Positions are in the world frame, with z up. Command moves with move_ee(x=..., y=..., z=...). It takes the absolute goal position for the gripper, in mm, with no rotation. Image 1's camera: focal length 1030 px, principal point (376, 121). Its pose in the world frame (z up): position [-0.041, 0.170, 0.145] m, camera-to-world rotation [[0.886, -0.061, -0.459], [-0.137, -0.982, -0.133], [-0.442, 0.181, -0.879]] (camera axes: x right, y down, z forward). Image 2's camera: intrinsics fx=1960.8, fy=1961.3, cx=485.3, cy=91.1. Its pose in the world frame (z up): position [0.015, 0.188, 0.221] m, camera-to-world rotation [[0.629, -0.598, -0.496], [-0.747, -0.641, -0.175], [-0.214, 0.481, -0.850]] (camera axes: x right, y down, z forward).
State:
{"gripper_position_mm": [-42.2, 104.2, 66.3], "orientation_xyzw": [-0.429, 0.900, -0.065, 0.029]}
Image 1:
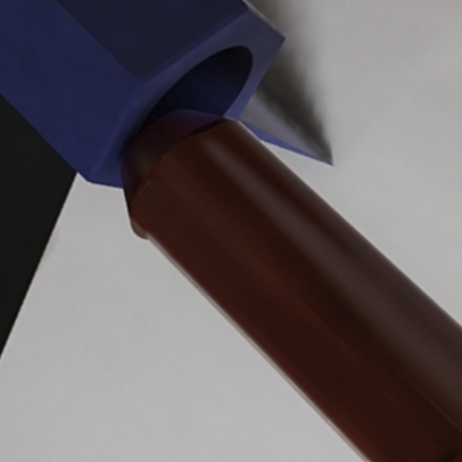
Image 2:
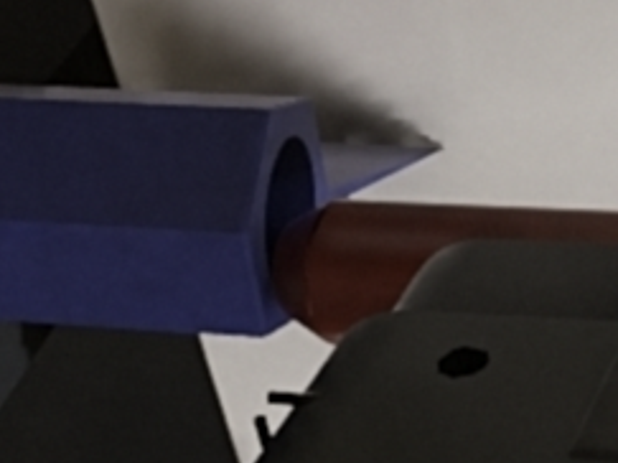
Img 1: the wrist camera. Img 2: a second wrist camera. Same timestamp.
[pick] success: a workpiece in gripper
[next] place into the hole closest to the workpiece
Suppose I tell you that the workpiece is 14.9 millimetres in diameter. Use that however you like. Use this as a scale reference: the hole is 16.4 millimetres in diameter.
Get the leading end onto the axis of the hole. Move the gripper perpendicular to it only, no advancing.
move_ee(x=-40.1, y=106.3, z=61.0)
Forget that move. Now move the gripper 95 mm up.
move_ee(x=-42.2, y=104.2, z=161.3)
